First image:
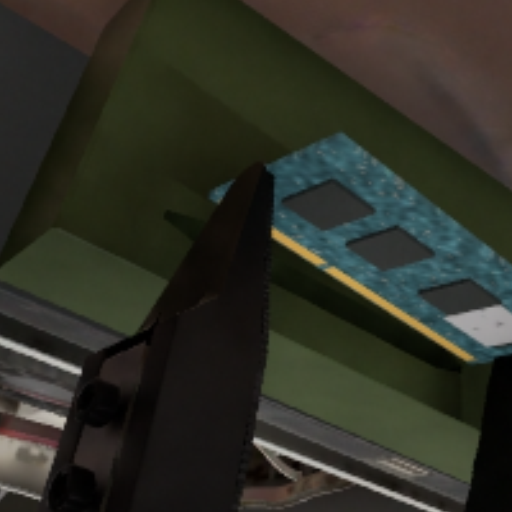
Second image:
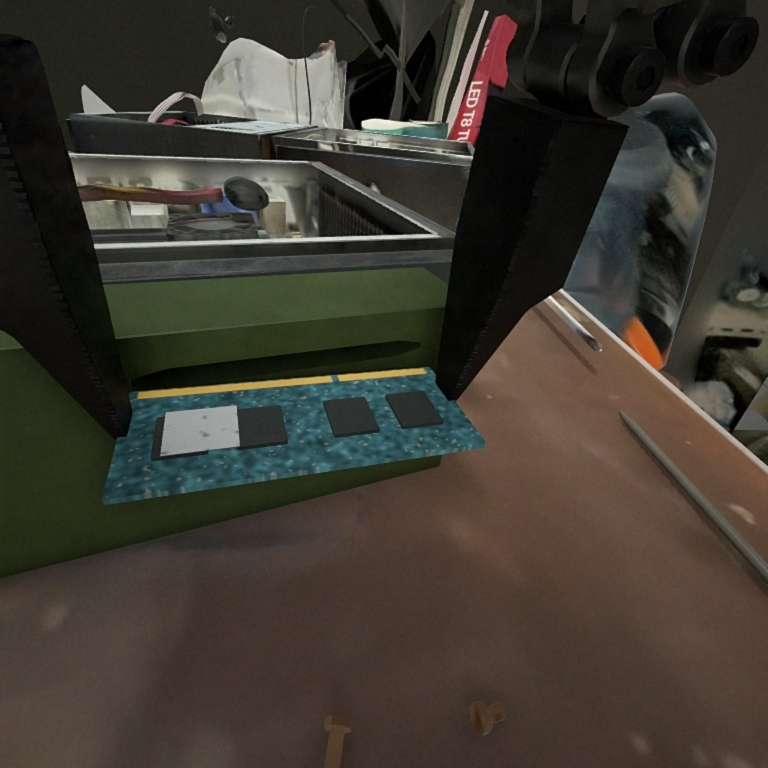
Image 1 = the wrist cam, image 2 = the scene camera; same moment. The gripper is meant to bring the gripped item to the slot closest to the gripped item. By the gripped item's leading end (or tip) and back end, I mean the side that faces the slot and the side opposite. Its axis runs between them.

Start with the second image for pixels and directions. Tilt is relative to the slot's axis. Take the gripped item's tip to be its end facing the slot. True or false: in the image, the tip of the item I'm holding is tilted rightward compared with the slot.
True
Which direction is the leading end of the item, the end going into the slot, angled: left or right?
right
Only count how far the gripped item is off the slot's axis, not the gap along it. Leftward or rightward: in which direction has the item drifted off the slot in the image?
Leftward
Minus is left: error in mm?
-1.8 mm
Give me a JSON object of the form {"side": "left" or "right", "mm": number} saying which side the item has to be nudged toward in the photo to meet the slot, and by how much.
{"side": "right", "mm": 1.8}
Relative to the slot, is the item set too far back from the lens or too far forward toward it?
Too far back from the lens, 0.9 mm.
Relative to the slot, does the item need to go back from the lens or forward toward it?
Forward toward the lens, 0.9 mm.
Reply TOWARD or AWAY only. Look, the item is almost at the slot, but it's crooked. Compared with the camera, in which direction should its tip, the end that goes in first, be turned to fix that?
TOWARD
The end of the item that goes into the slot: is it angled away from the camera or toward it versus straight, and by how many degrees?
Away from the camera, 2°
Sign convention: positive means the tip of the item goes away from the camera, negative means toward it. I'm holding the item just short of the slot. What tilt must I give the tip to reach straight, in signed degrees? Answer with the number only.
-2
